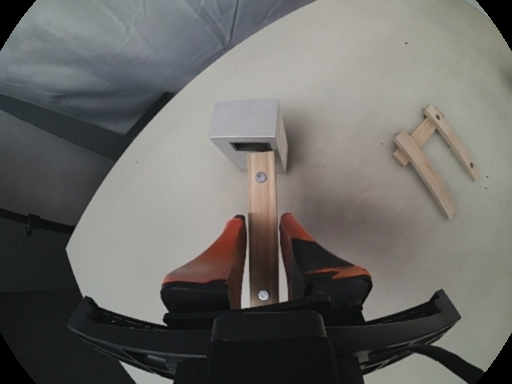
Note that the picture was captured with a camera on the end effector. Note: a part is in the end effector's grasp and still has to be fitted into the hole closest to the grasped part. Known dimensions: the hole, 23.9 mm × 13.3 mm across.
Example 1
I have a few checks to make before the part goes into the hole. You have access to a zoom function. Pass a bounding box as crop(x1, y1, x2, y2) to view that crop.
crop(180, 110, 340, 270)
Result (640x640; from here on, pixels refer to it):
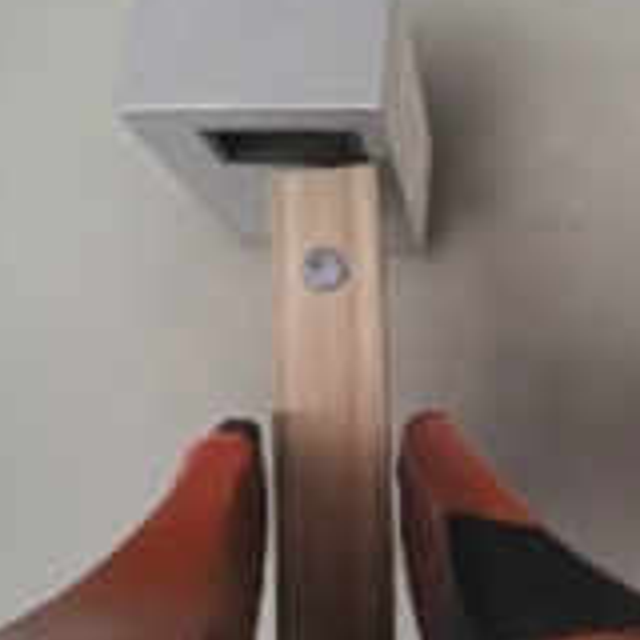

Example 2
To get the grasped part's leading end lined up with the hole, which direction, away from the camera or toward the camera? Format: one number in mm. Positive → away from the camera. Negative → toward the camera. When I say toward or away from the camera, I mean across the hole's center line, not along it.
4

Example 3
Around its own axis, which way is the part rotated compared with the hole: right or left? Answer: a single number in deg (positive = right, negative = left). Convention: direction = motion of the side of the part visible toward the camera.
2

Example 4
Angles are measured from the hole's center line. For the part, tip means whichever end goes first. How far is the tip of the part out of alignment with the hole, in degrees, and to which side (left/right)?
8 degrees, left

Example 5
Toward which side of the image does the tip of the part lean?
Left

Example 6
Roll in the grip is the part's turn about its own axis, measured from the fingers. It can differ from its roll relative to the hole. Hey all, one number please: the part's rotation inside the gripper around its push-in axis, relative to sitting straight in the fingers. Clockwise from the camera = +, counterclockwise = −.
-10°

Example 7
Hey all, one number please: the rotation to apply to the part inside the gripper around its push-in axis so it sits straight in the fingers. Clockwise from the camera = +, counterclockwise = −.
10°

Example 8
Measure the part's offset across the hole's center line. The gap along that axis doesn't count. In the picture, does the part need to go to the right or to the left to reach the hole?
It needs to go to the left.

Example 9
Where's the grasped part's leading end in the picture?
x=325, y=176

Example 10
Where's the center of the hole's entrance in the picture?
x=285, y=148

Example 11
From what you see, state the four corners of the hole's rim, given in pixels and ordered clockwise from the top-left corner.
x=211, y=132, x=344, y=133, x=357, y=164, x=233, y=162

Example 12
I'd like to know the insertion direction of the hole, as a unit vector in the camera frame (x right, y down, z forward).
[0.12, -0.98, 0.19]

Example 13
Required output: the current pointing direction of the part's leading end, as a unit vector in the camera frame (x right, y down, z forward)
[-0.02, -0.98, 0.21]

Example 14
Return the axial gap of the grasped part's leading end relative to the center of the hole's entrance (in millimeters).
6 mm

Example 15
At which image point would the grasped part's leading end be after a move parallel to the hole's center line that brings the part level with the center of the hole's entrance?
x=329, y=143

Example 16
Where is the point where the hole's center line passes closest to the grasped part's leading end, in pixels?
x=281, y=179

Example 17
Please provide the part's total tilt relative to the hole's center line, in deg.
8°
